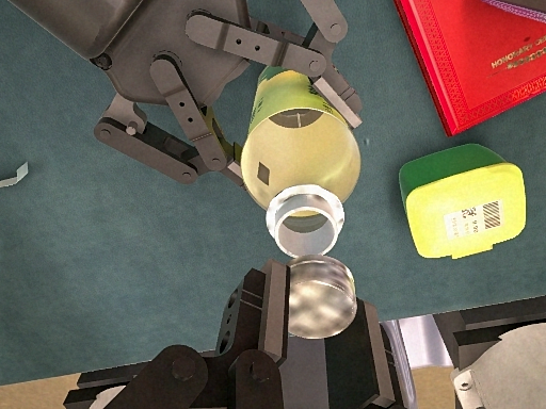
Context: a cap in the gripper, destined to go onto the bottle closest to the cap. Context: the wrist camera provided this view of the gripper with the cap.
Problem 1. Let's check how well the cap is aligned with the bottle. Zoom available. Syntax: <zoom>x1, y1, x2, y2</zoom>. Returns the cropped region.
<zoom>220, 160, 380, 320</zoom>
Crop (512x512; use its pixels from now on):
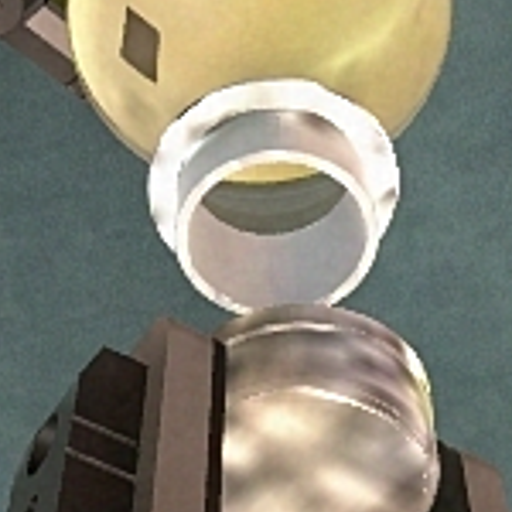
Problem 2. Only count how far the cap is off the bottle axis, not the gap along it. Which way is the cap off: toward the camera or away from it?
Away from the camera, 5.9 mm.
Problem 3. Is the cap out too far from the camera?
Yes
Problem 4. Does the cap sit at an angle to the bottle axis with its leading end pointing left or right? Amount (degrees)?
1.4° right
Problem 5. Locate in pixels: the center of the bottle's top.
(276, 239)
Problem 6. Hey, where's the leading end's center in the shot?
(299, 403)
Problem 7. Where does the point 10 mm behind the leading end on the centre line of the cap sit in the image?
(304, 470)
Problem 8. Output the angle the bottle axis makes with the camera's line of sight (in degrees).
35.3
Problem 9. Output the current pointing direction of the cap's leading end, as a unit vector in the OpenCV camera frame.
[0.04, -0.52, 0.85]
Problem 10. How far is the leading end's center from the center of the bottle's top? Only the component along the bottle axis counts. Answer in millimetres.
22.8 mm
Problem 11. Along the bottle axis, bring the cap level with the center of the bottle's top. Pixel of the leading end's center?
(287, 277)
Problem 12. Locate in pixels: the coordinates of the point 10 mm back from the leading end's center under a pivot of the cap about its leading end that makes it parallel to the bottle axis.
(306, 469)
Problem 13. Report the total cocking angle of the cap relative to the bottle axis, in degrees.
1.4
